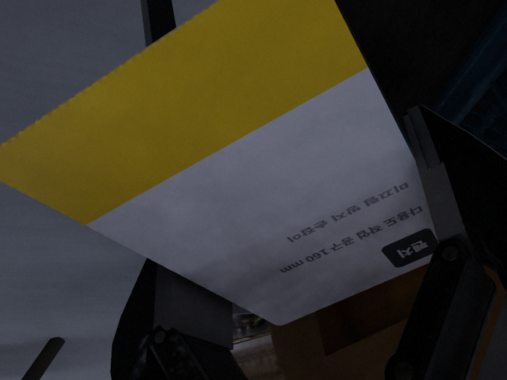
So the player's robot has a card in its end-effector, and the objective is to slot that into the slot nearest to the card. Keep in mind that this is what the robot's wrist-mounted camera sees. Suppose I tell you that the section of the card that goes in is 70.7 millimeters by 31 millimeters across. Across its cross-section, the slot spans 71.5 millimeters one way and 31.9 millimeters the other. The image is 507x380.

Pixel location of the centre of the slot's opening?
(385, 286)
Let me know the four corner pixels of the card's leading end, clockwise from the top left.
(269, 258), (429, 183), (459, 251), (279, 326)
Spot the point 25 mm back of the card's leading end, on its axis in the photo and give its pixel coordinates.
(323, 223)
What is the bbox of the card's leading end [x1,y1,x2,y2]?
[269, 183, 459, 326]
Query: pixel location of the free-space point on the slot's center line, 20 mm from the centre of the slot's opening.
(359, 276)
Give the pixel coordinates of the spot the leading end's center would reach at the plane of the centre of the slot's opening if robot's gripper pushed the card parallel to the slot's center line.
(383, 267)
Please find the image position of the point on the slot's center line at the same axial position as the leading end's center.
(355, 275)
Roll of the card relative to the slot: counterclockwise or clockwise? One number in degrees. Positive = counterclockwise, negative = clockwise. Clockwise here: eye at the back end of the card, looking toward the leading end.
0
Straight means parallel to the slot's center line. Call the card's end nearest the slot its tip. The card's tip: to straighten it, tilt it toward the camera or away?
Toward, by 2°.
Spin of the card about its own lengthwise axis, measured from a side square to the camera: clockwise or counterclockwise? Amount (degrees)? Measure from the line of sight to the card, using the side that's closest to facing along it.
clockwise, 25°
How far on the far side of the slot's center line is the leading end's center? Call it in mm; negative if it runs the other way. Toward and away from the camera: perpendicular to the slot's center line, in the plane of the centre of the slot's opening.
4.0
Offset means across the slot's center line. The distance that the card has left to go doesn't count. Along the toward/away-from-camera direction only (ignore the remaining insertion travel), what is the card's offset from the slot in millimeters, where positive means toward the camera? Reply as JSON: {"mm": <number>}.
{"mm": -4.0}
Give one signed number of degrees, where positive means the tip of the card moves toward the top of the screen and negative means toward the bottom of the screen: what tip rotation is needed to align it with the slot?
12
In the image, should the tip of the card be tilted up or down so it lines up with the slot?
up
